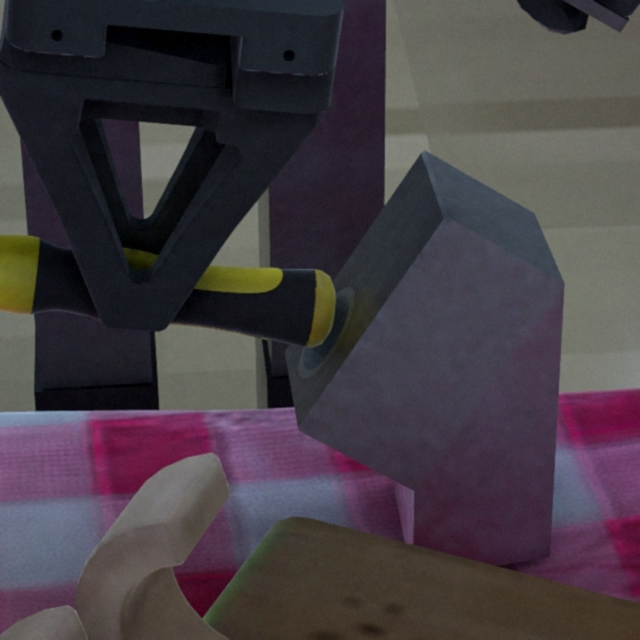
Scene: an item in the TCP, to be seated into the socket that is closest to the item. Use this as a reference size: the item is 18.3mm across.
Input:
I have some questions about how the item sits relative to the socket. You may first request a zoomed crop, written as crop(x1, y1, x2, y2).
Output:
crop(170, 140, 440, 410)
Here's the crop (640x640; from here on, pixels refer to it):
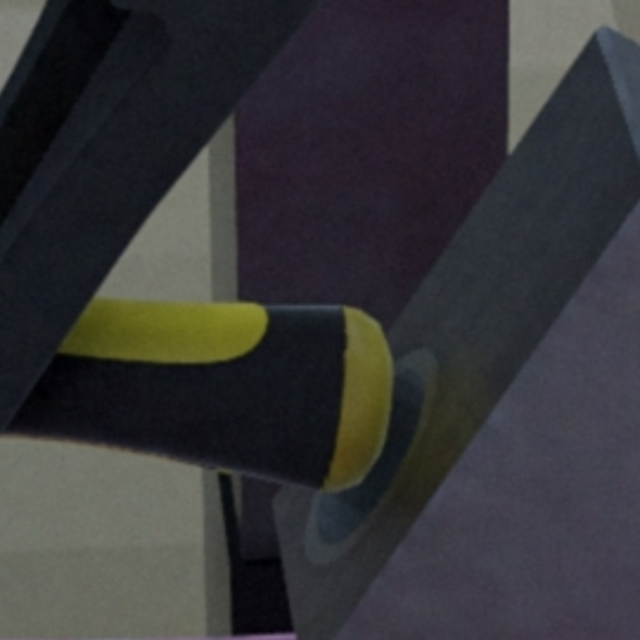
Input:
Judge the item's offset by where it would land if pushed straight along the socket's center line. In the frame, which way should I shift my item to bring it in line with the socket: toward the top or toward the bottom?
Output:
bottom
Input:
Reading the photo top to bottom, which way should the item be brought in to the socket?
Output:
Toward the bottom
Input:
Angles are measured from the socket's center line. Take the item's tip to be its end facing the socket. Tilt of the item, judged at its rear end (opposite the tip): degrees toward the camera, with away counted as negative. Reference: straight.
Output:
-8.4°
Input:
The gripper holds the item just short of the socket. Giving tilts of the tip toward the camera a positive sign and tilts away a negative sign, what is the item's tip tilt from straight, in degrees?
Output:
+8.4°
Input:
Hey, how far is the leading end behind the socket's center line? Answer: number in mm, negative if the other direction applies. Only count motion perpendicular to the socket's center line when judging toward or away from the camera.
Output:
-4
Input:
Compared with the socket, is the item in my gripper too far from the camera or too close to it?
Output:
It's too close to the camera.
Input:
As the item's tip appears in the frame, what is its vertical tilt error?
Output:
Tip tilted up
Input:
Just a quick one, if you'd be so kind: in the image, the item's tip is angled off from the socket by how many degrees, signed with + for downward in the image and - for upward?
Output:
-21.6°
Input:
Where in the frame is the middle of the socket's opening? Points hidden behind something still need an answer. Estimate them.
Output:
(370, 456)
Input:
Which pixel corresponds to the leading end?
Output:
(382, 405)
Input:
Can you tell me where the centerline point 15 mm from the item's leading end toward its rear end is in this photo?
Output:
(232, 387)
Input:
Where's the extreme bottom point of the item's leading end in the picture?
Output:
(372, 485)
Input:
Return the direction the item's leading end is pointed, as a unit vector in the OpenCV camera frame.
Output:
[0.98, 0.11, 0.15]
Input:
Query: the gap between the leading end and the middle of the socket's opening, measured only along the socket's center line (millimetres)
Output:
3 mm
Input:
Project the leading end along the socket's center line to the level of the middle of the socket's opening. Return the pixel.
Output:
(404, 417)
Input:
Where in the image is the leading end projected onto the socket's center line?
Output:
(348, 444)
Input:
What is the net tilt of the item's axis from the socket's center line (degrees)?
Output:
23.1°
